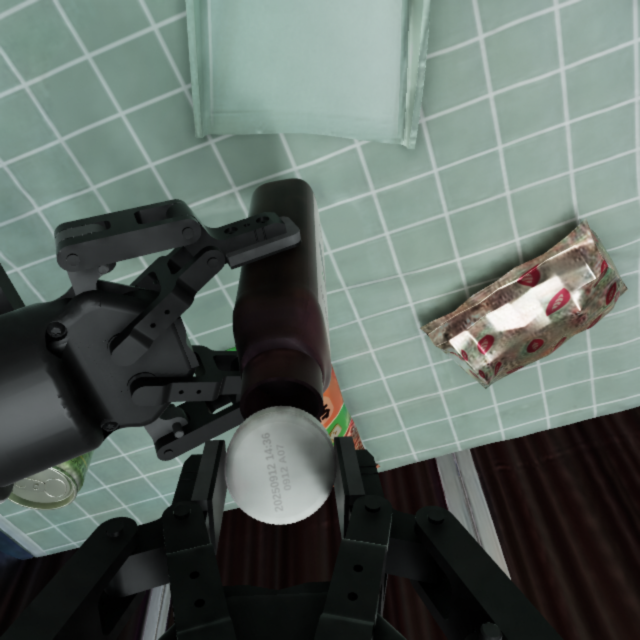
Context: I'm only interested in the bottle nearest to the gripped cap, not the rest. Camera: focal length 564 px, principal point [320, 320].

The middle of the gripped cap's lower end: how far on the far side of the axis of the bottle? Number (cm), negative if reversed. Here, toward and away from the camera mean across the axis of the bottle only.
+0.52
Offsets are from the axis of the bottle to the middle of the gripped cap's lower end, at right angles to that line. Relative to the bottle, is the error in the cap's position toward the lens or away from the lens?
Away from the lens
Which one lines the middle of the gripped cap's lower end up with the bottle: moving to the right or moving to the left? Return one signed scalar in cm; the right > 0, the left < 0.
-0.03
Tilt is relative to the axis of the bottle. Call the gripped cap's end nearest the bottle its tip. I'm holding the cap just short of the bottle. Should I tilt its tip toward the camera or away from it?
Toward the camera.
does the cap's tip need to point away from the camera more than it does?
no
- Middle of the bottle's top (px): [281, 407]
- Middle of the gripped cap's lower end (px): [281, 459]
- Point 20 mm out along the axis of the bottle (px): [280, 445]
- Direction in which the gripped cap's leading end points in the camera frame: [-0.05, 0.02, 1.00]
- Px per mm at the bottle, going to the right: 2.4
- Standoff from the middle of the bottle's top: 2.23 cm
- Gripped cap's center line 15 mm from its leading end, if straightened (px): [280, 492]
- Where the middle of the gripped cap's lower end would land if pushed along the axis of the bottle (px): [282, 416]
